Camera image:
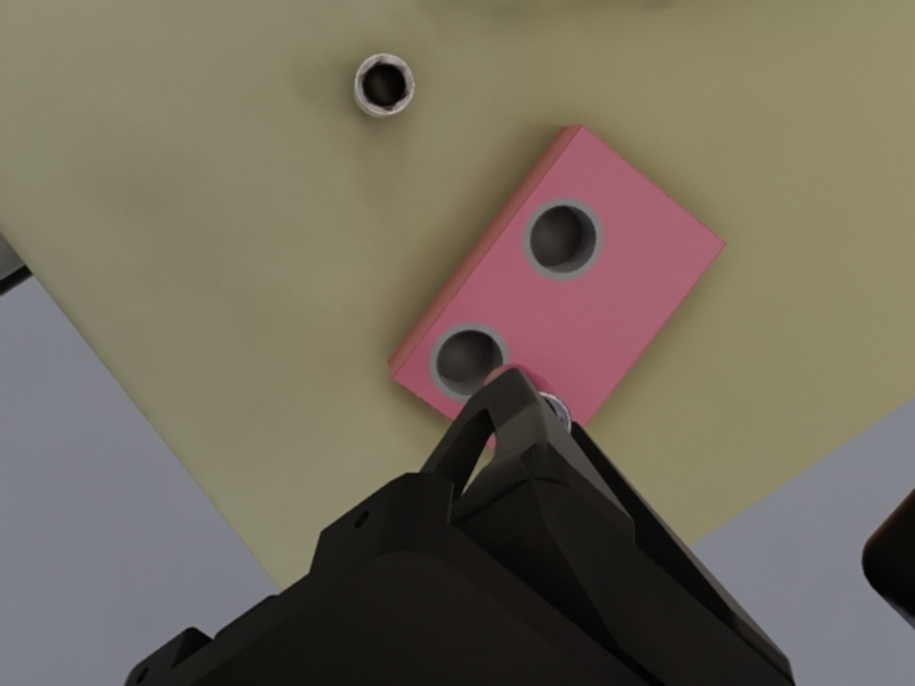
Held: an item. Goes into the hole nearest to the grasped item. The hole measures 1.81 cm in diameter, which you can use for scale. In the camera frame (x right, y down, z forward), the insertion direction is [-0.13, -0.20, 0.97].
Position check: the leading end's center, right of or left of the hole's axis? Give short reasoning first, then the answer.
Leading end at [510, 390], hole at [469, 363]
Gap along the axis ≈ 24.8 mm
Pushed straight in, it lands at [493, 368]
Its miss has a component of 23.6 px right
Scale that way ≈ 3.66 px/mm
Offset = 23.6 / 3.66 = 6.4 mm
Answer: Right

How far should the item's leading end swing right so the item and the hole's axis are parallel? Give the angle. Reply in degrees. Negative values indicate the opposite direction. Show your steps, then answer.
Leading end at [510, 390]
10 mm back along its center line: [519, 405]
If it were straight, that would be at [518, 401]
The difference has a component of 1.0 px right
At about 4.19 px/mm, that's 1.0 / 4.19 = 0.2 mm
Its rear end leans asin(0.2 / 10) = 1° that way, so its leading end points left
Answer: +1

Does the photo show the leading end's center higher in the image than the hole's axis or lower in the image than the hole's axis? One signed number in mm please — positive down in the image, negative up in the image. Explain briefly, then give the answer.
Leading end at [510, 390], hole at [469, 363]
Gap along the axis ≈ 24.8 mm
Pushed straight in, it lands at [493, 368]
Its miss has a component of 6.0 px down in the image
Scale that way ≈ 3.61 px/mm
Offset = 6.0 / 3.61 = 1.7 mm
Answer: +1.7

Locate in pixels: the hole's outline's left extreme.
[436, 364]

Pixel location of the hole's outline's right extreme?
[503, 362]

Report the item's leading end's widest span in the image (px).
58 px

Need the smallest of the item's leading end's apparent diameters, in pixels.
53 px

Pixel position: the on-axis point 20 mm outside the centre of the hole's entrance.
[481, 380]

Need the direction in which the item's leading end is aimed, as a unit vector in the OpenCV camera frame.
[-0.15, -0.29, 0.95]
